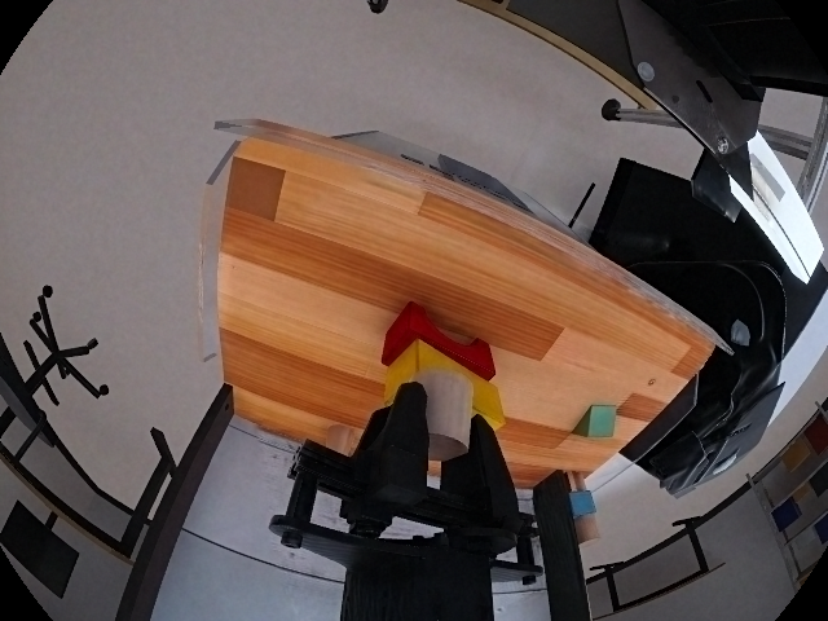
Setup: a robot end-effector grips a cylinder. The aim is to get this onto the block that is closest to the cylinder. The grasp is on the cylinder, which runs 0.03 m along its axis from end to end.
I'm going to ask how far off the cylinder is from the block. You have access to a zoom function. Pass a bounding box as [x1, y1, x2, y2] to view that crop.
[220, 200, 550, 530]
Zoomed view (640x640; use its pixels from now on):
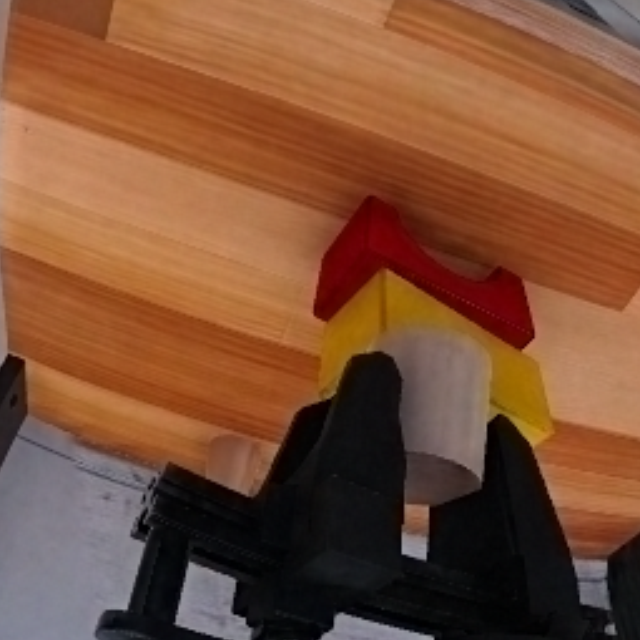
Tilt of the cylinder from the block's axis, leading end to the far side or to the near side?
near side
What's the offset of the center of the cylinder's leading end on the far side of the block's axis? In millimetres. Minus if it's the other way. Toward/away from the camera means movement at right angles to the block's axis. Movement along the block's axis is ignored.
-27.2
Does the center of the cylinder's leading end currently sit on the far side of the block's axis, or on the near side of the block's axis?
near side
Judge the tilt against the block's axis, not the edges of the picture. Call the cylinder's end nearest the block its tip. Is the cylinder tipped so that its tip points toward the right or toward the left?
Its tip points toward the right.
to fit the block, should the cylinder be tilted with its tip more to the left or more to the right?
left
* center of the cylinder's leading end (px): (429, 361)
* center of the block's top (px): (441, 420)
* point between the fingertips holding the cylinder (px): (417, 417)
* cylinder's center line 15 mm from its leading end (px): (420, 418)
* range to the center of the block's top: 17.0 cm
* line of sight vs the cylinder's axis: 56°
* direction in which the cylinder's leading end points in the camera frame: [0.17, -0.68, 0.72]
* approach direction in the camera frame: [0.03, -0.53, 0.85]
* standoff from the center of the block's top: 4.3 mm
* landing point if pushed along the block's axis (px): (428, 348)
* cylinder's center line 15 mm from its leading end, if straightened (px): (431, 411)
